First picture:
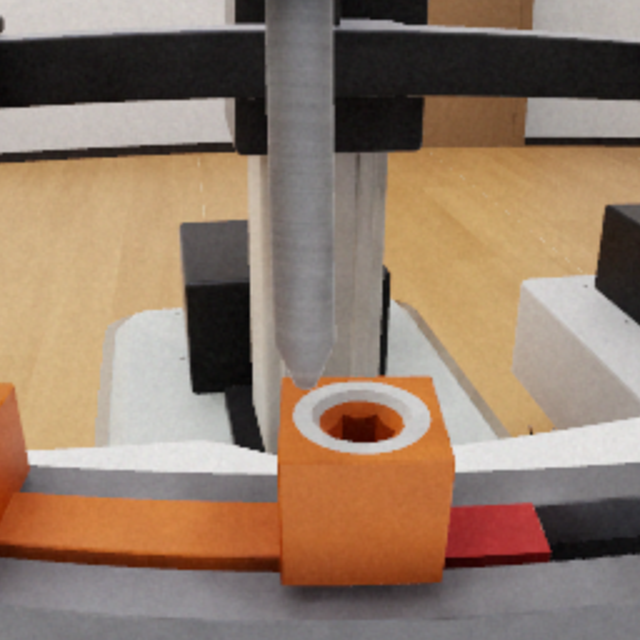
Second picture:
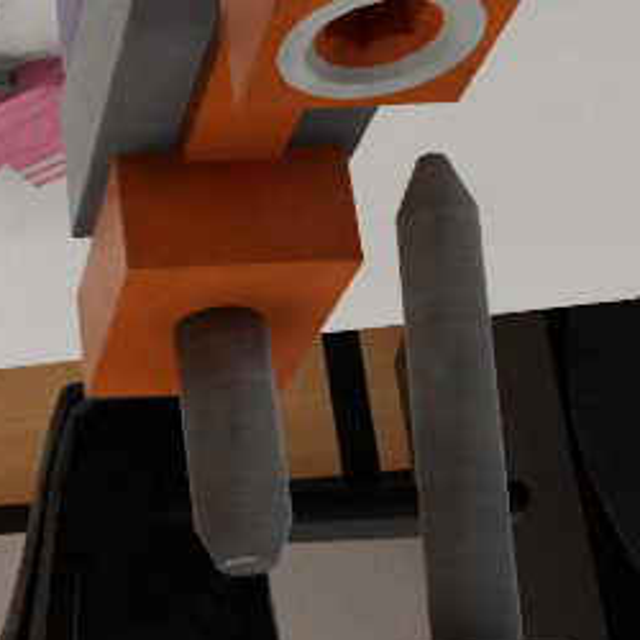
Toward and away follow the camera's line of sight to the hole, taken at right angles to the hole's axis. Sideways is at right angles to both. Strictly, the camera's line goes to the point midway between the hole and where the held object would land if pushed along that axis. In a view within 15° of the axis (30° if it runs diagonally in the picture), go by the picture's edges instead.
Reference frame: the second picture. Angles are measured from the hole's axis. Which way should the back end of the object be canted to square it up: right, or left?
It should be canted right.

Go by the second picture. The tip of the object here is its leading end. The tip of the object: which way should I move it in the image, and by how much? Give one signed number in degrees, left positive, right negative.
4°

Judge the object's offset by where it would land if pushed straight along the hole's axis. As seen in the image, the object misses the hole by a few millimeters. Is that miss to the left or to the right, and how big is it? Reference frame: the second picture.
To the right, 2 mm

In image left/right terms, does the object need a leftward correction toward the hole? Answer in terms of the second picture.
Yes

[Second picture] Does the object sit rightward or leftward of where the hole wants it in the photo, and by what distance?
Rightward, 2 mm

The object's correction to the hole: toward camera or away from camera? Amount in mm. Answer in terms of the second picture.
Toward camera, 7 mm.

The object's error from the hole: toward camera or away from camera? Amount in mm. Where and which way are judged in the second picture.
Away from camera, 7 mm.
